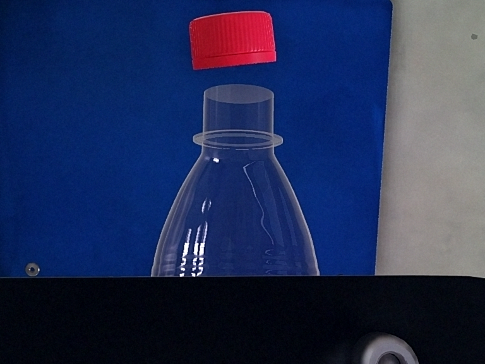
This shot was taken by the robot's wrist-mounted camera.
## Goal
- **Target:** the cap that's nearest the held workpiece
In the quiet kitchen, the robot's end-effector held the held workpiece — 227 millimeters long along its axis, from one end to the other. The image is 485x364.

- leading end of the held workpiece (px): (238, 94)
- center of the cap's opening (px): (234, 65)
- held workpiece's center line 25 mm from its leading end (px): (237, 163)
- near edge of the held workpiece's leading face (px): (239, 84)
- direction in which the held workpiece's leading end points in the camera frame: [0.02, -1.00, 0.10]
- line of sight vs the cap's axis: 89.7 degrees
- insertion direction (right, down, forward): [-0.10, -0.97, -0.23]
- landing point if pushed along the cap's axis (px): (235, 65)
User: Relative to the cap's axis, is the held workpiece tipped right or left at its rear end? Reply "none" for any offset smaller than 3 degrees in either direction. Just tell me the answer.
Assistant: left
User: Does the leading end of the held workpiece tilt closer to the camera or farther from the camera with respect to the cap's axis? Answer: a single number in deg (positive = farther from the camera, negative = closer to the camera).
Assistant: 19.0
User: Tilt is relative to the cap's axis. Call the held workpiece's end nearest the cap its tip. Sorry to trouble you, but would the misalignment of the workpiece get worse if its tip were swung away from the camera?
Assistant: Yes
